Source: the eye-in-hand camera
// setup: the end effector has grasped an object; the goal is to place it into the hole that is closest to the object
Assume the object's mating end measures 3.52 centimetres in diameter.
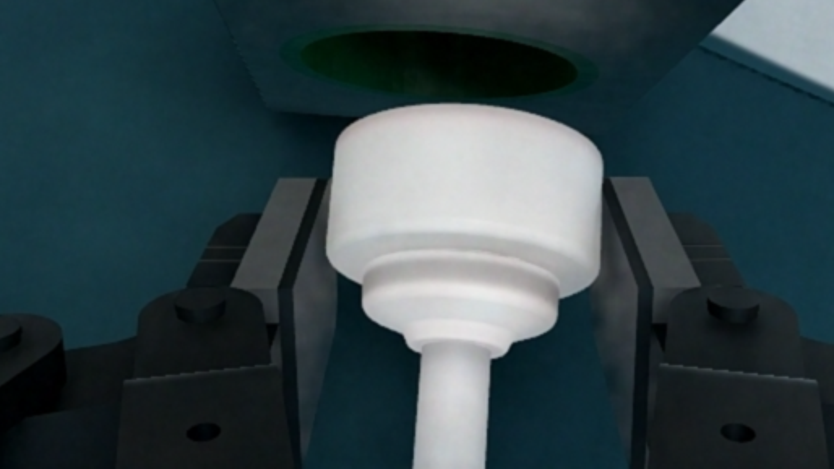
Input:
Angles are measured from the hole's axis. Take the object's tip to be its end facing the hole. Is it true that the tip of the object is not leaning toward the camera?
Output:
Yes
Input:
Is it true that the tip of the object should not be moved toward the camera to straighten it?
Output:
No
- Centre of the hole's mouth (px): (438, 68)
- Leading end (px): (468, 157)
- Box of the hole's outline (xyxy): [301, 30, 577, 98]
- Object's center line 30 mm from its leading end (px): (454, 385)
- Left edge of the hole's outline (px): (300, 59)
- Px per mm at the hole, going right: 7.4
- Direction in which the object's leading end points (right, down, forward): [0.07, -0.91, 0.40]
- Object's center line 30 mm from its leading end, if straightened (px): (453, 389)
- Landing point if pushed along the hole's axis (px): (473, 70)
